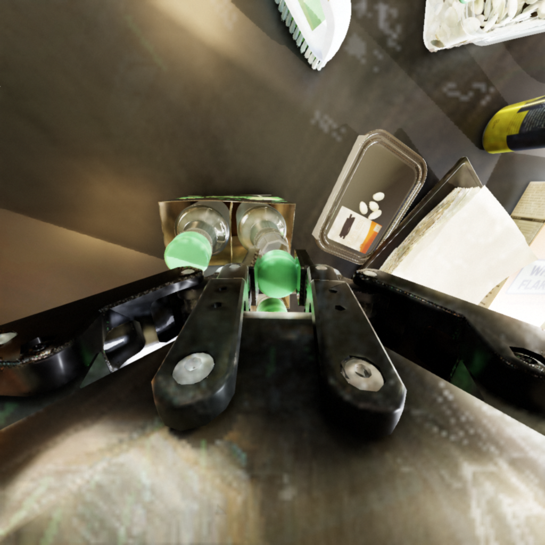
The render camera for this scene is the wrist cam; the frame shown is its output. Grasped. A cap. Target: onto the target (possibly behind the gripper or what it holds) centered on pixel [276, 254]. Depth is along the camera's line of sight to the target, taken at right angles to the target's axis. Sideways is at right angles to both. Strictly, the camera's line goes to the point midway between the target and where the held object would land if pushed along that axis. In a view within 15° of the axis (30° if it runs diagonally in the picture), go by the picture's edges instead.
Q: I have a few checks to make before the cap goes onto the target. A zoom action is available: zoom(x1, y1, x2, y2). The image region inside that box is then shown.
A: zoom(220, 200, 320, 300)
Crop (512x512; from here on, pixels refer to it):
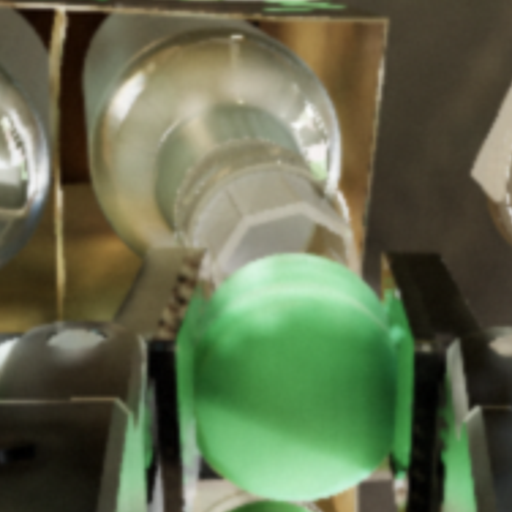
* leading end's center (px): (293, 348)
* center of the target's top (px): (287, 278)
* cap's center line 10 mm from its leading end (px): (294, 377)
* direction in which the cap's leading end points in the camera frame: [0.01, -0.36, 0.93]
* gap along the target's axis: 5.2 mm
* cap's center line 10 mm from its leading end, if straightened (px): (310, 382)
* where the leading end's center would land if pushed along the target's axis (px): (285, 332)
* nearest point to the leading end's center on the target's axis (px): (296, 292)

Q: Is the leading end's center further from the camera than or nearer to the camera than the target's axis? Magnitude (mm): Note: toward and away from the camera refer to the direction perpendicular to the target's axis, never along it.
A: 6.7 mm further

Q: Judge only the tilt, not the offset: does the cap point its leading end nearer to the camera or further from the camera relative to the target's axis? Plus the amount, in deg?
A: 9° further

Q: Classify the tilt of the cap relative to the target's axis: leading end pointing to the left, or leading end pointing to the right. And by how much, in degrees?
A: 8° right

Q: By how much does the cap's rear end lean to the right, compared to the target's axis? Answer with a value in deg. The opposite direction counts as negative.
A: -8
